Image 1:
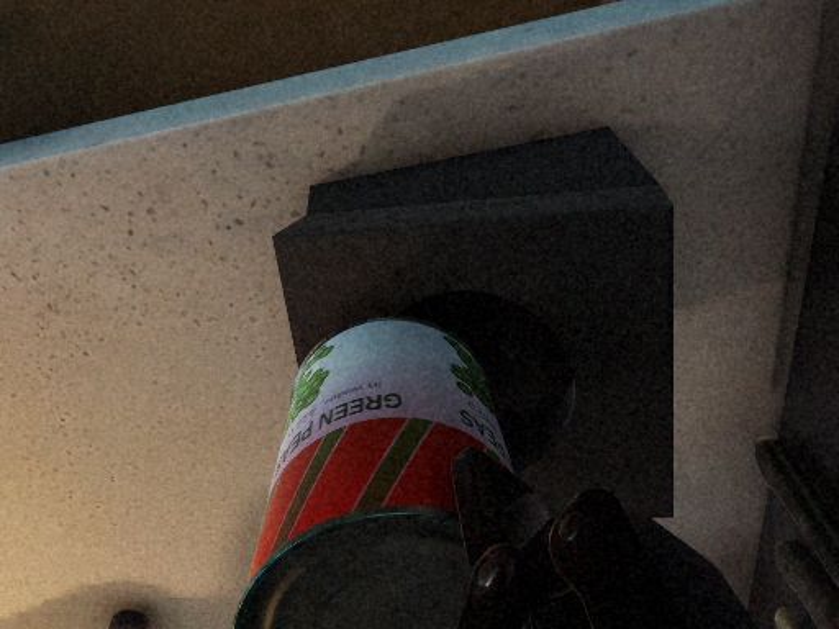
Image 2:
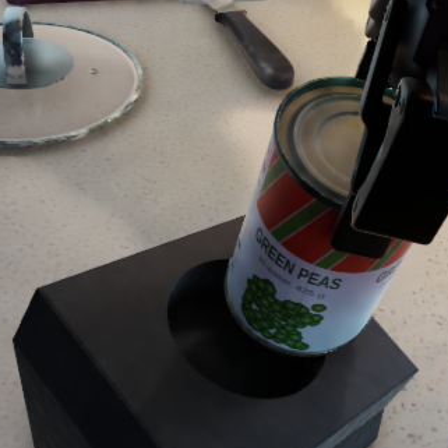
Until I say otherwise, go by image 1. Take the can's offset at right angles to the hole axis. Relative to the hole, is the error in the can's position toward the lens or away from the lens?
Away from the lens
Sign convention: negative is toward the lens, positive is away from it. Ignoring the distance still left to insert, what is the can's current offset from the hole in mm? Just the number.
12
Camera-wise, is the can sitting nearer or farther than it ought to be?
farther
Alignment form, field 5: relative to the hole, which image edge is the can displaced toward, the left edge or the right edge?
Left edge
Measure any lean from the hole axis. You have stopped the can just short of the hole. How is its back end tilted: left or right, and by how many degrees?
Right, 14°
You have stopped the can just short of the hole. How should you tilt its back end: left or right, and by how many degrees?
Left, 14°
